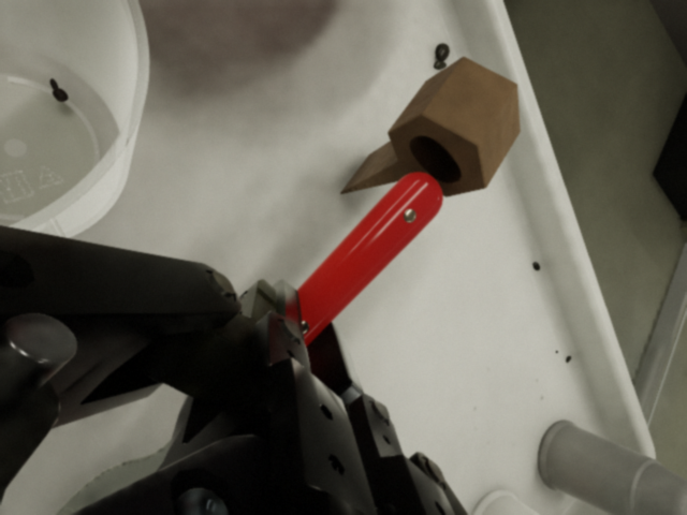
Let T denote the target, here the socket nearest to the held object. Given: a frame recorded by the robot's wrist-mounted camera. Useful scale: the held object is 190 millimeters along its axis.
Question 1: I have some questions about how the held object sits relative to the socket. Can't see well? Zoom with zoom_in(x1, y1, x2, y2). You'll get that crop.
zoom_in(260, 110, 550, 400)
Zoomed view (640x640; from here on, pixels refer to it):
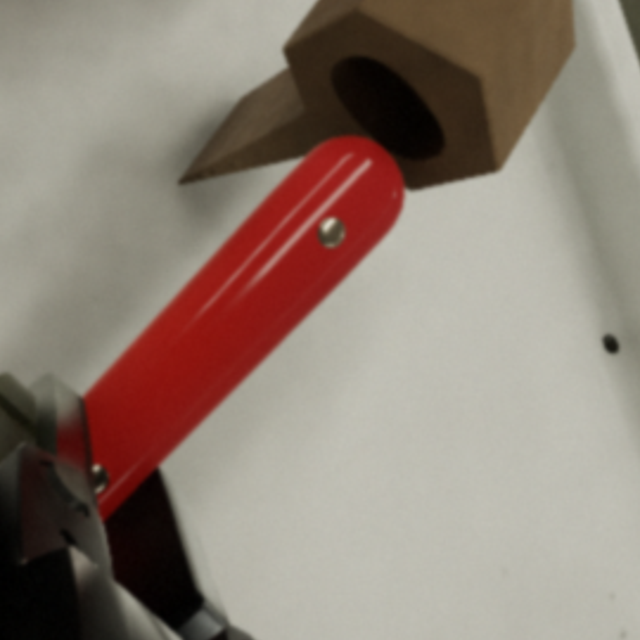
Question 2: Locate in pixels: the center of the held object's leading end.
[385, 155]
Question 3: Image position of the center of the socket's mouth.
[387, 110]
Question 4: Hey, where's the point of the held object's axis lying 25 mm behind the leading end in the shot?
[275, 269]
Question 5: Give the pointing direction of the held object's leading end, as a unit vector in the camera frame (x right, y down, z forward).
[0.69, -0.71, 0.12]
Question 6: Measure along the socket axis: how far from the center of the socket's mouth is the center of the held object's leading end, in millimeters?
3.3 mm
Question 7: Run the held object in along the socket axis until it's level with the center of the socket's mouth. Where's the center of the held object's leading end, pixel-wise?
[396, 139]
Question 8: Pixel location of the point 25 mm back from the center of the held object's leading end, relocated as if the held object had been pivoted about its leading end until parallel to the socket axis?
[303, 279]
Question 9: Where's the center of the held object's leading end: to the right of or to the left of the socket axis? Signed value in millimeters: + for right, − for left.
+3.6
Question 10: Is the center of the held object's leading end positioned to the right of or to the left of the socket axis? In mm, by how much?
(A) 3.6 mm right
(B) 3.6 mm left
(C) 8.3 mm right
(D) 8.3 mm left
A
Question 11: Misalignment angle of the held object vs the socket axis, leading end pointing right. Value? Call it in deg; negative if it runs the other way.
+10
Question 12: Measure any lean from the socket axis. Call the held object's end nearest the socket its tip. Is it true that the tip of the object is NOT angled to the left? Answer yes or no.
yes
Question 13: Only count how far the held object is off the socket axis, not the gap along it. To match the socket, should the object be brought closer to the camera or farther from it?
Closer
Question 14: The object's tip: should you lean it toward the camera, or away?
away
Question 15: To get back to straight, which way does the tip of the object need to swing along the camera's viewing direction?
Away from the camera
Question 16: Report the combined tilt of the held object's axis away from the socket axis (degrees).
13
